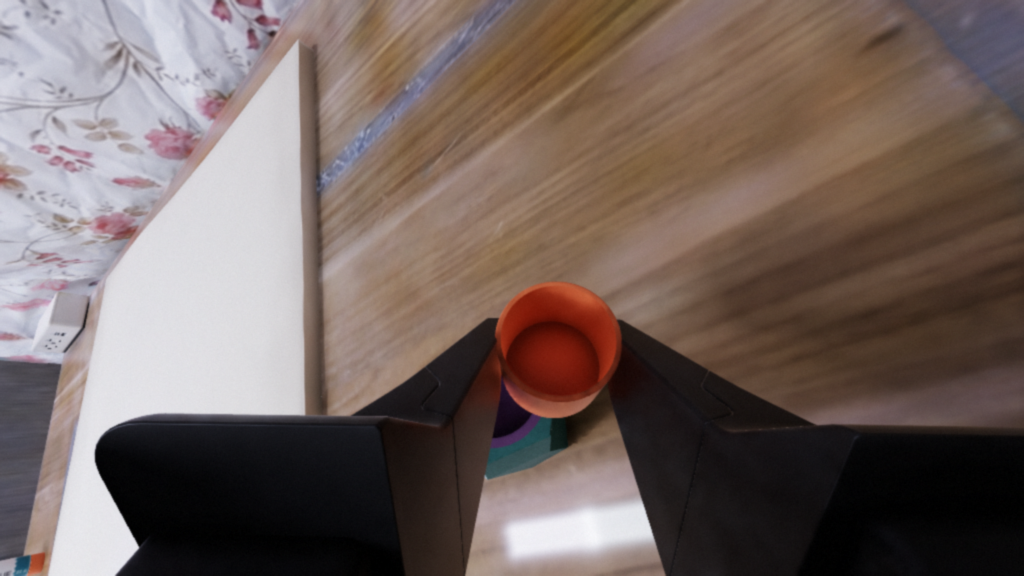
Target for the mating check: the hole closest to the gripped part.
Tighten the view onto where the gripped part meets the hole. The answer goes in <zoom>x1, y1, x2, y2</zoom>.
<zoom>400, 220, 710, 530</zoom>
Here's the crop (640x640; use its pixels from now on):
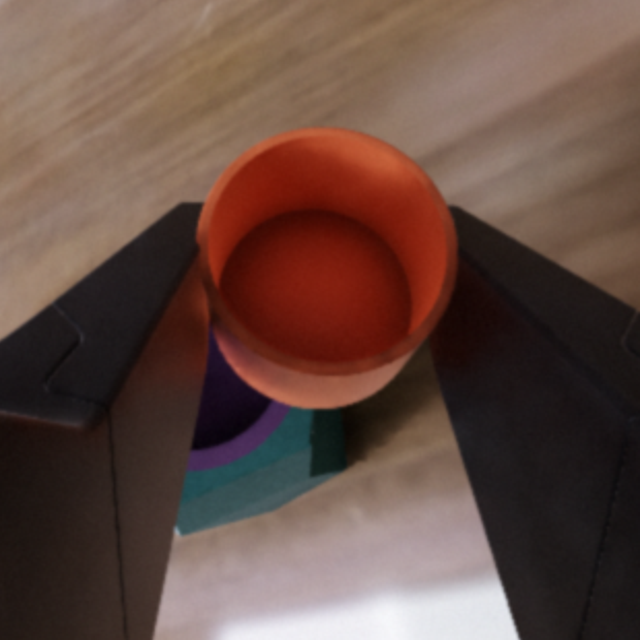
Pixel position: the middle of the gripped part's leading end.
[313, 302]
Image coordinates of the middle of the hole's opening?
[191, 356]
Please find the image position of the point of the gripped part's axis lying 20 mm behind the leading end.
[323, 256]
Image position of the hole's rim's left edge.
[100, 366]
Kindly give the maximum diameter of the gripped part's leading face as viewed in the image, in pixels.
211 px
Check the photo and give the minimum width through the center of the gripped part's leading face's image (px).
202 px
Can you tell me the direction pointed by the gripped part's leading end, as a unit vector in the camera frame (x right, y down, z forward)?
[0.03, 0.44, 0.90]
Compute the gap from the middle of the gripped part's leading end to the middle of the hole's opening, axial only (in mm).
34.1 mm
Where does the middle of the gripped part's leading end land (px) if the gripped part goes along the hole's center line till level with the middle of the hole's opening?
[309, 386]
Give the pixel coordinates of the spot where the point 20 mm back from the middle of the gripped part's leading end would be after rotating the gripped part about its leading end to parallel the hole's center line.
[317, 231]
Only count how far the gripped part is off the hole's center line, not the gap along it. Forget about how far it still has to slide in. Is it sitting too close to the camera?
Yes
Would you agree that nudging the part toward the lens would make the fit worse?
Yes
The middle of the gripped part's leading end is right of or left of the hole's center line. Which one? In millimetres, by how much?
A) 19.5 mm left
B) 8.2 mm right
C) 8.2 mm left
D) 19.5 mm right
D
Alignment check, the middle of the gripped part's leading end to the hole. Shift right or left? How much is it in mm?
left, 19.5 mm
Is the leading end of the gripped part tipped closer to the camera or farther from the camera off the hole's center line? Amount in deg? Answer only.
farther, 9.1°
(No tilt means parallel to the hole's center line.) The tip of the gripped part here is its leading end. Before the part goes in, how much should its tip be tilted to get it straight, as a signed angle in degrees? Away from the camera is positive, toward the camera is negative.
-9.1°
